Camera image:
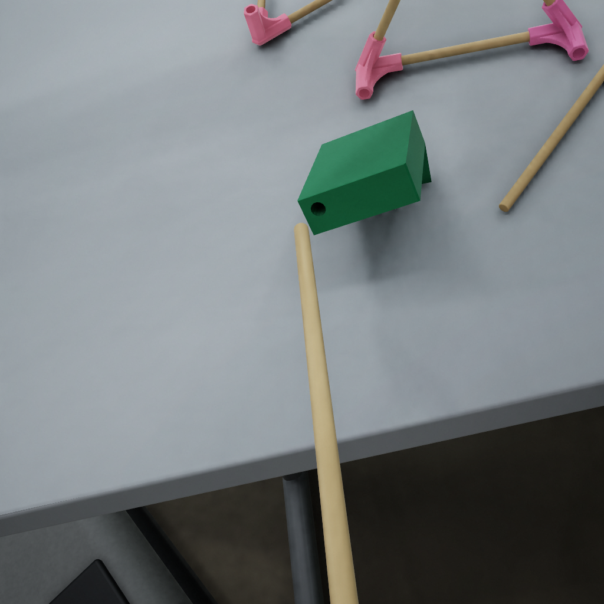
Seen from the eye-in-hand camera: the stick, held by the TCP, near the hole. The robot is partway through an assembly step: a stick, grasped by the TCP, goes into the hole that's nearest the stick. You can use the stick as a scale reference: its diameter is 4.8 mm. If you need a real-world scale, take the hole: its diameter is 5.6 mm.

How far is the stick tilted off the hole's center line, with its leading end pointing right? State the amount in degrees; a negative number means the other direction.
-13.6

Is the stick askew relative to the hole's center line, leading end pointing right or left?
left

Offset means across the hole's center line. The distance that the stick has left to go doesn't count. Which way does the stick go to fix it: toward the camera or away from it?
Away from the camera, 7.8 mm.

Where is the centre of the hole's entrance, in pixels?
[318, 209]

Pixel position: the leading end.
[301, 228]

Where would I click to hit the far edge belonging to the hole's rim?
[315, 215]

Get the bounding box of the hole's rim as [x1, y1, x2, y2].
[310, 202, 325, 216]

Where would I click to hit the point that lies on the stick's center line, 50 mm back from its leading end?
[312, 323]

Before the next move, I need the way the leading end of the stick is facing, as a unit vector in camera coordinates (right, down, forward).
[-0.06, -0.59, 0.81]

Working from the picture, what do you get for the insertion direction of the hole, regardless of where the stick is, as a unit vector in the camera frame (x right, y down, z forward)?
[0.18, -0.54, 0.82]

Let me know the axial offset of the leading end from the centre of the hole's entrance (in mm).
32.3 mm

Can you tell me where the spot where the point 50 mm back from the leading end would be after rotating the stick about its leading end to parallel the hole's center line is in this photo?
[266, 315]

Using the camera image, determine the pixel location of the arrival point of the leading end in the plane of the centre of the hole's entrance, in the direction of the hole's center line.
[317, 187]
